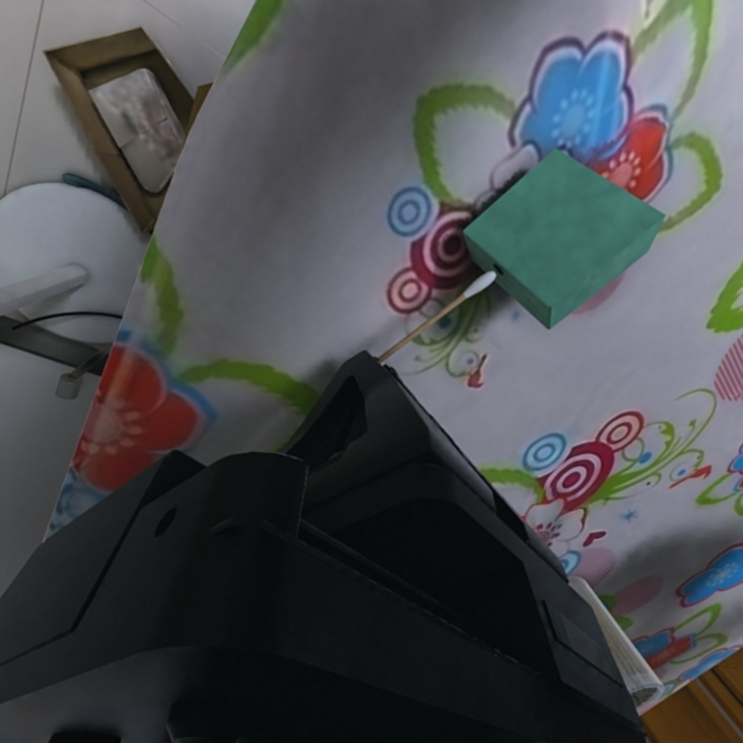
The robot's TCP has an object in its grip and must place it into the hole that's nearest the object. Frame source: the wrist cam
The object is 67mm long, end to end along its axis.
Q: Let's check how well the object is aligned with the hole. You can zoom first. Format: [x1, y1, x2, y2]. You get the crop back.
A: [400, 210, 530, 340]
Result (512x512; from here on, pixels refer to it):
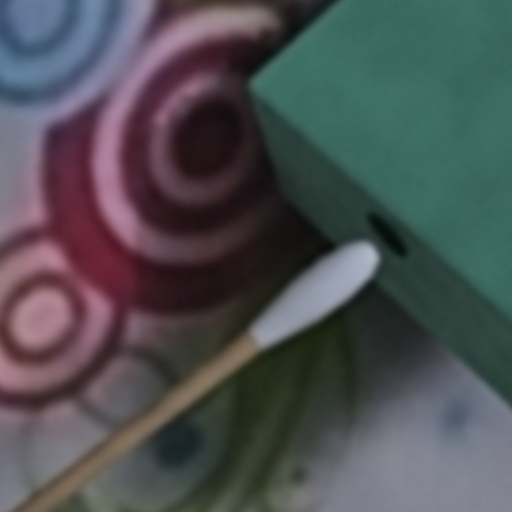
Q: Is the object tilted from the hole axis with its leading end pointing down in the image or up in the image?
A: Down
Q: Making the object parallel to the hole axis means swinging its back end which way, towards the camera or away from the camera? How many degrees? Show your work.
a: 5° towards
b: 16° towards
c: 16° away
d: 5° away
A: If it were straight, the object would be seen about 76° from end-on
It's seen about 81° from end-on
Its back end leans 81 - 76 = 5° away from the camera, so its leading end points towards the camera
Final answer: a
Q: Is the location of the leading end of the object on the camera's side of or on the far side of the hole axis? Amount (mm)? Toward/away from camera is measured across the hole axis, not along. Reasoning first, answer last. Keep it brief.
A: Leading end at (375, 248), hole at (387, 234)
Gap along the axis ≈ 2.8 mm
Pushed straight in, it lands at (402, 224)
Its miss has a component of 18.3 px towards the camera
Scale that way ≈ 3.26 px/mm
Offset = 18.3 / 3.26 = 5.6 mm
Final answer: Camera's side, 5.6 mm
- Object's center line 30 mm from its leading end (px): (84, 469)
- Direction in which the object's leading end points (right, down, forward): [0.78, -0.58, -0.24]
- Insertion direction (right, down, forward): [0.75, -0.64, -0.17]
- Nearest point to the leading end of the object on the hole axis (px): (360, 256)
